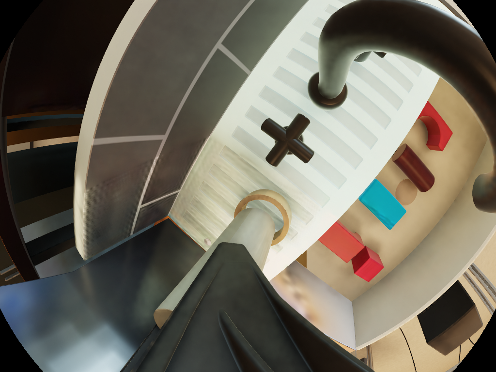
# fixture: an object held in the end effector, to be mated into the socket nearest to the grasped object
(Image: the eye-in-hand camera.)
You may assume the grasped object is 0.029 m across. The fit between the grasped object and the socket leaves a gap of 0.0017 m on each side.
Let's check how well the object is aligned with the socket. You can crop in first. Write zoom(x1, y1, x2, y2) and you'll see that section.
zoom(200, 170, 310, 280)
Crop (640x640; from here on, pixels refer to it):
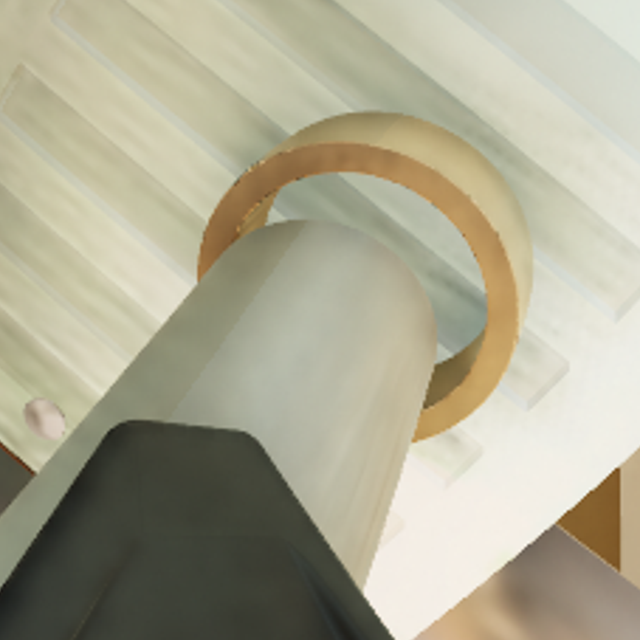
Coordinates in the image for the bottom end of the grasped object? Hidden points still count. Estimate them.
(316, 332)
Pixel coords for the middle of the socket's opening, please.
(351, 303)
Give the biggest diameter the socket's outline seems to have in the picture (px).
271
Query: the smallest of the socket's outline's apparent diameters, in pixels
237
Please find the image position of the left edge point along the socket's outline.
(224, 285)
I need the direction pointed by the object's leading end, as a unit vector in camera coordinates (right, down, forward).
[0.26, -0.24, 0.93]
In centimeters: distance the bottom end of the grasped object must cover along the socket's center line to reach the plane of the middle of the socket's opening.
0.40 cm
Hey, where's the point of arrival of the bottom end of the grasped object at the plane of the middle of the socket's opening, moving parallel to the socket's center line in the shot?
(325, 318)
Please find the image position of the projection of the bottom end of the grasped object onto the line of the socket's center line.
(342, 317)
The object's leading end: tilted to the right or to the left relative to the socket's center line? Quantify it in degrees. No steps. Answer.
4° left
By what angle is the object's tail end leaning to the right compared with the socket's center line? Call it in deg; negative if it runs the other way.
4
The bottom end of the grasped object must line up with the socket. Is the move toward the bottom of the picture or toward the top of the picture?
up
